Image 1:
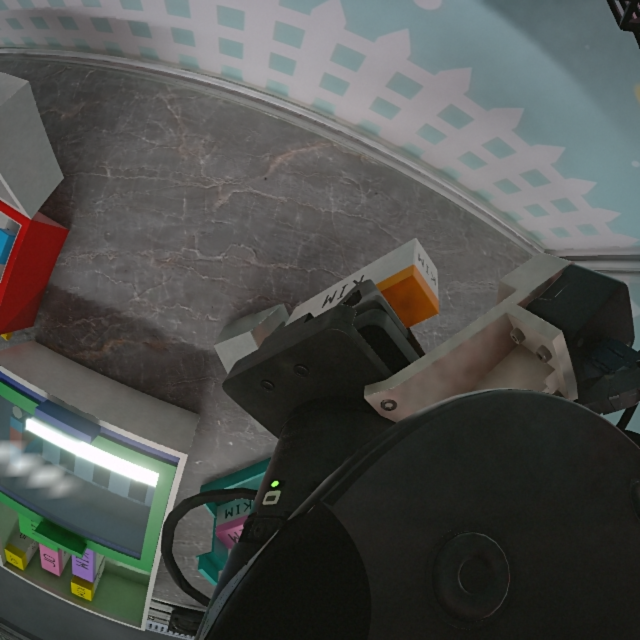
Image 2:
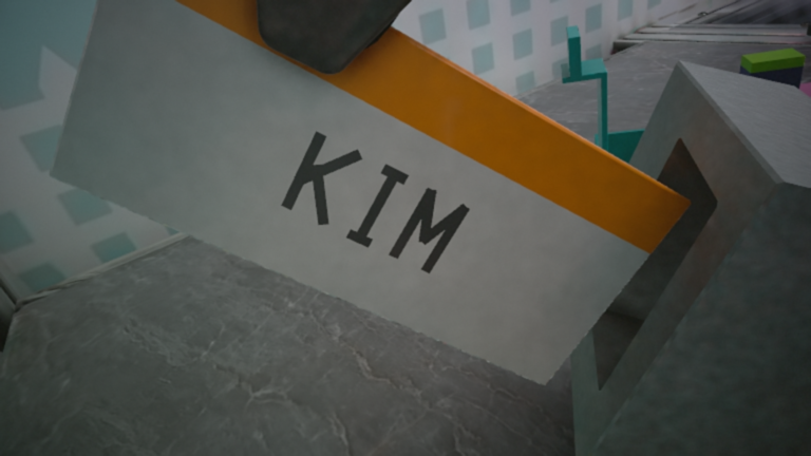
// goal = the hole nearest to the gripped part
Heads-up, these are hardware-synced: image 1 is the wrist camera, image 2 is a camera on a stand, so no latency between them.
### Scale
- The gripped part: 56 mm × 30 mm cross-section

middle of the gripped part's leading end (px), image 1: (295, 340)
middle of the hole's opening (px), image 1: (283, 348)
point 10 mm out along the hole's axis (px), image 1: (294, 344)
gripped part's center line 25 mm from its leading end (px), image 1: (318, 328)
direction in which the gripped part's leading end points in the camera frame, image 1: [-0.73, 0.39, 0.56]
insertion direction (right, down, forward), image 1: [-0.91, 0.34, 0.23]
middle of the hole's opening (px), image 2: (638, 268)
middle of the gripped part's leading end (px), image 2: (588, 272)
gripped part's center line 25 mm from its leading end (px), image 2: (509, 232)
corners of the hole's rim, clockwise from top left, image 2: (679, 136), (719, 203), (598, 393), (589, 306)
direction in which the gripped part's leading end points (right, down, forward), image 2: [0.88, 0.42, 0.23]
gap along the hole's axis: 12 mm
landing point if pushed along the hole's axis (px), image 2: (633, 284)
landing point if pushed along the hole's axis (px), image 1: (283, 344)
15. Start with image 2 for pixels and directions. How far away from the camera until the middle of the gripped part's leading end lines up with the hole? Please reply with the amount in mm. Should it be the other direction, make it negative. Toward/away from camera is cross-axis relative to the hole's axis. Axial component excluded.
0
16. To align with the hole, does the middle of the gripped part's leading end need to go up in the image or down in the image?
up
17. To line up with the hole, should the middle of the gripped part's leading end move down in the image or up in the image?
up
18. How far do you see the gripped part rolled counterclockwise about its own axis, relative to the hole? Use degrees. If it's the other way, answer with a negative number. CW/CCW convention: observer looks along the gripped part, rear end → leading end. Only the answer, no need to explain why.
14.8
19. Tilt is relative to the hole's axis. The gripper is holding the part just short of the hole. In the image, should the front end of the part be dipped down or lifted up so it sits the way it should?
up
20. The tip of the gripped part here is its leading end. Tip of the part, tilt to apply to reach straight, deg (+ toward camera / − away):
19.4°
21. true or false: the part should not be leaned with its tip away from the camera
true
